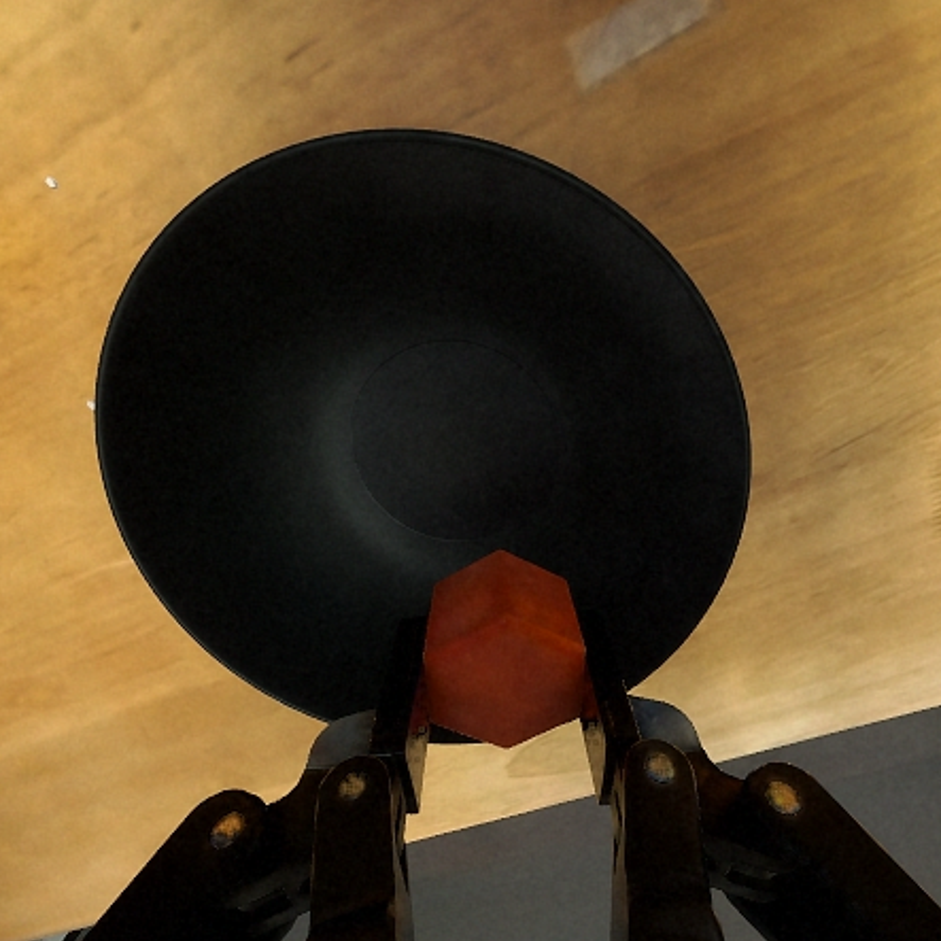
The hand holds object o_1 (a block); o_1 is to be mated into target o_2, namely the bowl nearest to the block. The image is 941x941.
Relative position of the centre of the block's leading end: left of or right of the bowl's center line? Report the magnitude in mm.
25.2 mm right
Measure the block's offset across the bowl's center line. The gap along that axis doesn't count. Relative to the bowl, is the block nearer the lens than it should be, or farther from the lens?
Farther
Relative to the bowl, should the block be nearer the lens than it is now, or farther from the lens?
Nearer
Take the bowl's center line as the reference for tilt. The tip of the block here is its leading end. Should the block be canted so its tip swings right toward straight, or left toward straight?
Right
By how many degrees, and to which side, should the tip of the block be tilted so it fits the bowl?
4° to the right
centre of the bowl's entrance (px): (425, 519)
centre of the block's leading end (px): (501, 610)
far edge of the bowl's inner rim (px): (389, 736)
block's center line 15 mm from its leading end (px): (503, 647)
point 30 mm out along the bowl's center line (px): (399, 580)
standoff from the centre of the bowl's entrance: 7.1 mm
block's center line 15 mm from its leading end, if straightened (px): (499, 647)
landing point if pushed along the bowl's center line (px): (502, 595)
